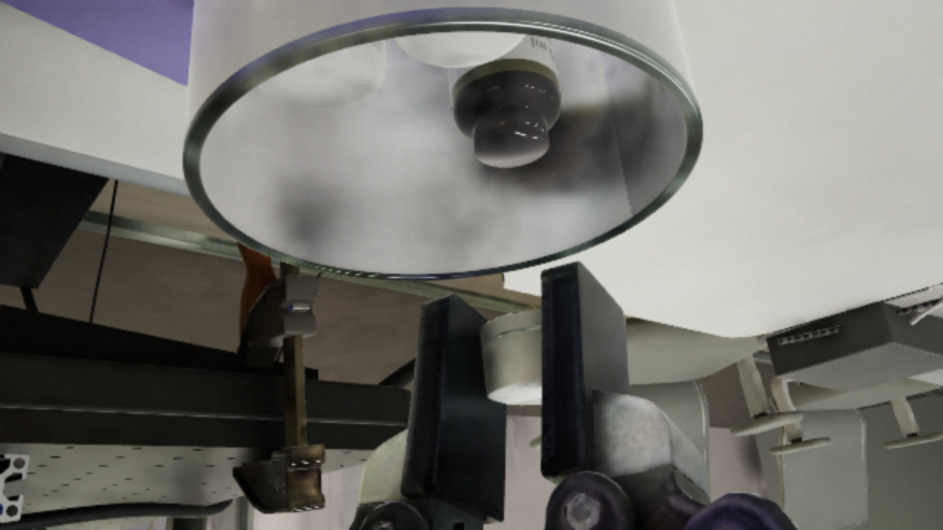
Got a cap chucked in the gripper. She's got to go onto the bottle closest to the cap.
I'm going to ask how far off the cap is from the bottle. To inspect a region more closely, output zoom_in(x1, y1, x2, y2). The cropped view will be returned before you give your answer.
zoom_in(330, 70, 690, 430)
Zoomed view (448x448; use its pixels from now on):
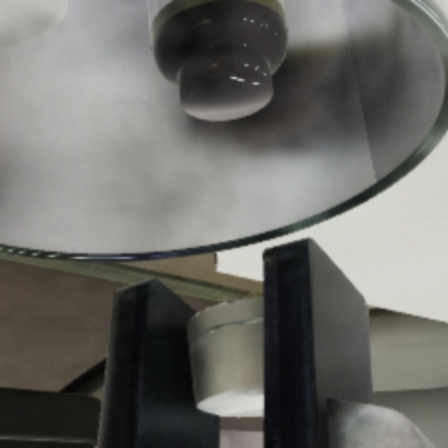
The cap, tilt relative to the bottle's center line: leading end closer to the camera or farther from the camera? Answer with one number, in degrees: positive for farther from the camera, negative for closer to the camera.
1
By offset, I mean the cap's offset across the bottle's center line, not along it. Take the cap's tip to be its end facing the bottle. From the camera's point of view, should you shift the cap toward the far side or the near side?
The near side
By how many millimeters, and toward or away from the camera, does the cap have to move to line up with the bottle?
3 mm toward the camera.
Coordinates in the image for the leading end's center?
[254, 318]
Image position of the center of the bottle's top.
[226, 97]
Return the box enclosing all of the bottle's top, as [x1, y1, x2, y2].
[181, 71, 272, 120]
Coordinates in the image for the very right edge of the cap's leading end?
[323, 310]
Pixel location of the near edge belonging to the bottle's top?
[223, 71]
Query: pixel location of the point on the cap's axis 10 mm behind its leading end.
[262, 380]
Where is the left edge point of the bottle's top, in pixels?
[180, 103]
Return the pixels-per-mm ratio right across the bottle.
5.8
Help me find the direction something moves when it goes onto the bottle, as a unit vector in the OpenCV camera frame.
[-0.09, -0.92, 0.37]
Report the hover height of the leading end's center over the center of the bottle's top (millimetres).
39 mm
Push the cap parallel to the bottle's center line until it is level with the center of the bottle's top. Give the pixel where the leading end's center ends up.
[227, 104]
